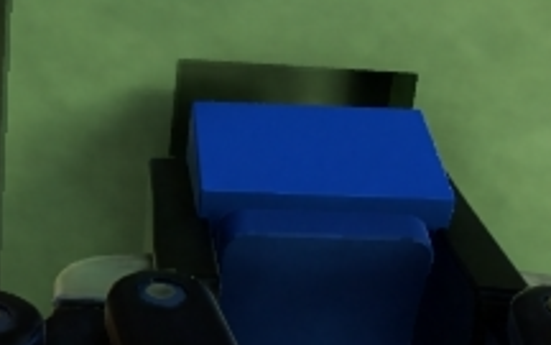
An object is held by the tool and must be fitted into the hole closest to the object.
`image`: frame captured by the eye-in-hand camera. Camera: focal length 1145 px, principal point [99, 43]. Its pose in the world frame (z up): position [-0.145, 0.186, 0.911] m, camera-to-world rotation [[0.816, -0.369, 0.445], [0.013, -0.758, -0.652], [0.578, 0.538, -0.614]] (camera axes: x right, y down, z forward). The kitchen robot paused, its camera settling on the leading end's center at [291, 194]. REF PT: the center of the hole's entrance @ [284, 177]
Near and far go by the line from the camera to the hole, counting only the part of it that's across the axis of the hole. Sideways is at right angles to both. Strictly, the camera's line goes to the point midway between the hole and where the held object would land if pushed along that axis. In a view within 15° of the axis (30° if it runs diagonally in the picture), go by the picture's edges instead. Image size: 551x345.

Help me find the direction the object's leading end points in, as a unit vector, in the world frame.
[0.58, -0.14, -0.80]
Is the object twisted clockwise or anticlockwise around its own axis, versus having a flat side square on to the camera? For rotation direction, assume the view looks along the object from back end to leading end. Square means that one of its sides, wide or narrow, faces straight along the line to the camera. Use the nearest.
Clockwise
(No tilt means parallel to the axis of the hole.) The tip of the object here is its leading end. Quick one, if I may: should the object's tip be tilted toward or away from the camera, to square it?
Away
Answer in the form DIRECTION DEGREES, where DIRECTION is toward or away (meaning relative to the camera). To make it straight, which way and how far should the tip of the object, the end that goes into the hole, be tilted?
away 13
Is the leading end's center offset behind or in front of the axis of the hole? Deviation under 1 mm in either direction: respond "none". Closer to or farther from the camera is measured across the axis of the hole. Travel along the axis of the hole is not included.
none
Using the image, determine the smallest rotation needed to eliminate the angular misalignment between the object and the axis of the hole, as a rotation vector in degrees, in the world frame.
[-12, 0, -9]
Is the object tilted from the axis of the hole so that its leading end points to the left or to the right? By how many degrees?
Right, 6 degrees
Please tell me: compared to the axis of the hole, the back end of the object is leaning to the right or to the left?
Left
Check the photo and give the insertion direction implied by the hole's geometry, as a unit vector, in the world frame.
[0.54, -0.39, -0.75]
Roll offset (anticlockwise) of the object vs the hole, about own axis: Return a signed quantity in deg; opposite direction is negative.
1
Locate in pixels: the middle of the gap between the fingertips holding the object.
[289, 224]
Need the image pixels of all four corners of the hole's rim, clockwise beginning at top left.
[177, 58], [418, 73], [384, 288], [157, 274]
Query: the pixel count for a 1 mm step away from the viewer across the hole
6.0
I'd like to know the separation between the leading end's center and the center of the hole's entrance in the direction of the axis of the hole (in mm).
6 mm
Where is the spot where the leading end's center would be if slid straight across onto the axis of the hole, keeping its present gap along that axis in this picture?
[290, 194]
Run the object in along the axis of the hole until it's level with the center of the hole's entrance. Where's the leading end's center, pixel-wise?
[285, 176]
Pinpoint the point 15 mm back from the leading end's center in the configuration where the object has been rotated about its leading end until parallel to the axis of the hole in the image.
[309, 242]
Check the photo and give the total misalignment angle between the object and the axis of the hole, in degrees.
15 degrees
